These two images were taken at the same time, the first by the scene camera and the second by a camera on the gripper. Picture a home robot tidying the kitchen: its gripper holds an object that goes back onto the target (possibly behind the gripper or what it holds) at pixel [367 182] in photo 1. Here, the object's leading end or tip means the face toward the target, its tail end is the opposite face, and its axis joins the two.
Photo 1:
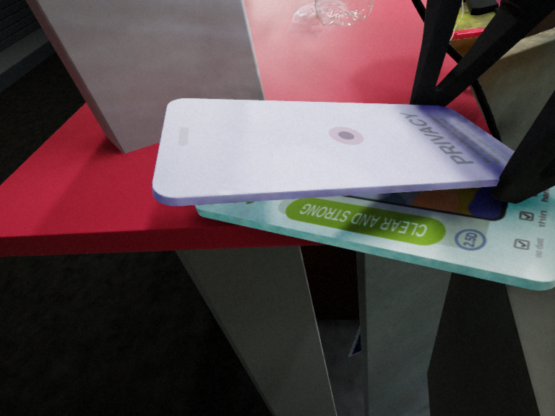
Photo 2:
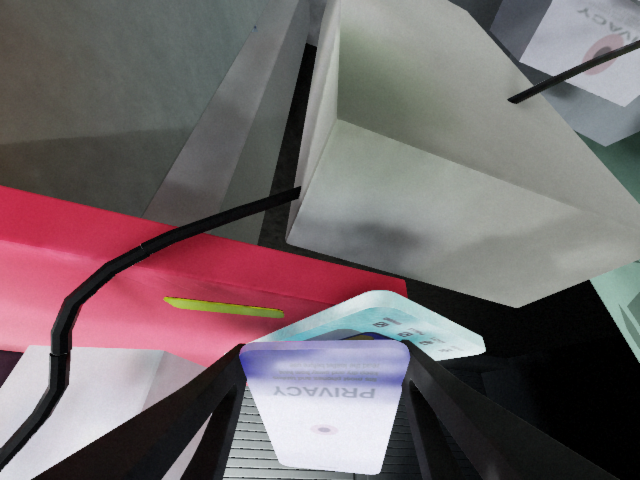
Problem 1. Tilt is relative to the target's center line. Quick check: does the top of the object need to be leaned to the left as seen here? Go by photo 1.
Yes.
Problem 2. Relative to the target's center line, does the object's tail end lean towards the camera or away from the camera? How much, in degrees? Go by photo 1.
6° away
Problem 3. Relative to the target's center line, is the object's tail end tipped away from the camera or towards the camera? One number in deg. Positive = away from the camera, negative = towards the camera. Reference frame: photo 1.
6
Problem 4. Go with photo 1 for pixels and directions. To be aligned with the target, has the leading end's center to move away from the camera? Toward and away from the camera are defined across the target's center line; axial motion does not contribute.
Yes
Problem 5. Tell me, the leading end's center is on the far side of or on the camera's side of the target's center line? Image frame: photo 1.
Camera's side
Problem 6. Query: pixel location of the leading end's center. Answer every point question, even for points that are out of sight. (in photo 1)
(344, 144)
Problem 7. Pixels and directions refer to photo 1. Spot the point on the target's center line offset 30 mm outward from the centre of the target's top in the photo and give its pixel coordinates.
(366, 128)
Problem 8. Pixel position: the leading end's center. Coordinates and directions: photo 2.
(325, 421)
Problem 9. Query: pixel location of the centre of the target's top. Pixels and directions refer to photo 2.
(321, 360)
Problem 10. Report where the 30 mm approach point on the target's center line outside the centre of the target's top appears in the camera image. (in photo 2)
(318, 426)
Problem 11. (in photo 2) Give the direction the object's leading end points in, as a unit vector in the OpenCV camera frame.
[0.06, -0.58, 0.81]
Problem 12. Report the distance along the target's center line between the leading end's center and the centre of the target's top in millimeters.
27.5 mm
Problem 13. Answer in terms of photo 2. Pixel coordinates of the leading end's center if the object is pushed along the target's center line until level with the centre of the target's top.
(327, 364)
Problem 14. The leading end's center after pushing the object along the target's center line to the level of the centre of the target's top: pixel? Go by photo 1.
(347, 193)
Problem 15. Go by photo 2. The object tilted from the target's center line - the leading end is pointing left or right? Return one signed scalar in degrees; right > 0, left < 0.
0
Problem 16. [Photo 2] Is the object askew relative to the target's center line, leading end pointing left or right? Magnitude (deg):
0°
